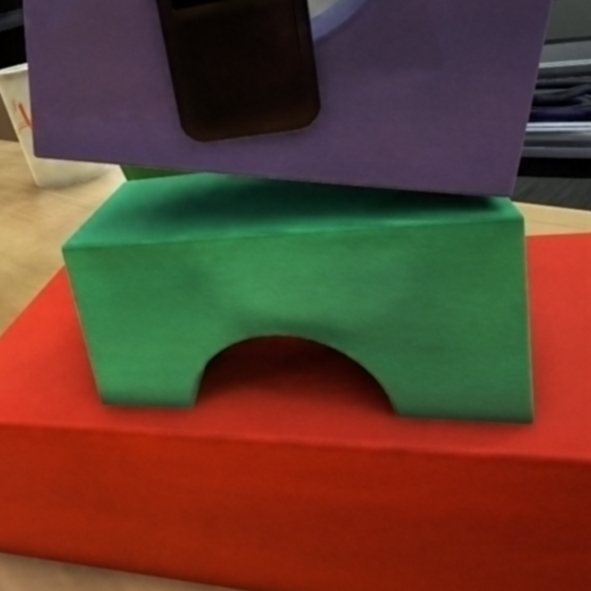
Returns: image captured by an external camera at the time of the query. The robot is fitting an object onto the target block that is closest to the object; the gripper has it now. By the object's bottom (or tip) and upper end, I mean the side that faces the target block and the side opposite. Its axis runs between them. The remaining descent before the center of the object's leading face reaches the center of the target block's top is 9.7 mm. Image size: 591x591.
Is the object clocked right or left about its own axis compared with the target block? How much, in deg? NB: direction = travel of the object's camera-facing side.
2 degrees right
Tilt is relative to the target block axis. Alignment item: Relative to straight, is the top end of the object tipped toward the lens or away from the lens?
The top end is tipped 2° toward the lens.
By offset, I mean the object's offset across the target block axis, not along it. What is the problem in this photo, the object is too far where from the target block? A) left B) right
A
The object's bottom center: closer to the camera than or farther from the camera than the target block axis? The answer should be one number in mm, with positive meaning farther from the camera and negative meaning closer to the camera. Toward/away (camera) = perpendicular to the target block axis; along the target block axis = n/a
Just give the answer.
0.7
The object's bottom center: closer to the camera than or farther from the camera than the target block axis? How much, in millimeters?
0.7 mm farther
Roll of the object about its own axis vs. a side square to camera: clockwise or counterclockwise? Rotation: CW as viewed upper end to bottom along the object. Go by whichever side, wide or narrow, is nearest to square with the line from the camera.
clockwise
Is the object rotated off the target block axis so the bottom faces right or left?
left
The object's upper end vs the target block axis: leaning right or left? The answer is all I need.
right
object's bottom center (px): [254, 144]
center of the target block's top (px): [270, 192]
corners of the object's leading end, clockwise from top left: [31, 159], [98, 110], [449, 131], [514, 200]
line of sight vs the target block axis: 70 degrees
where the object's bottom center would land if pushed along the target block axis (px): [262, 192]
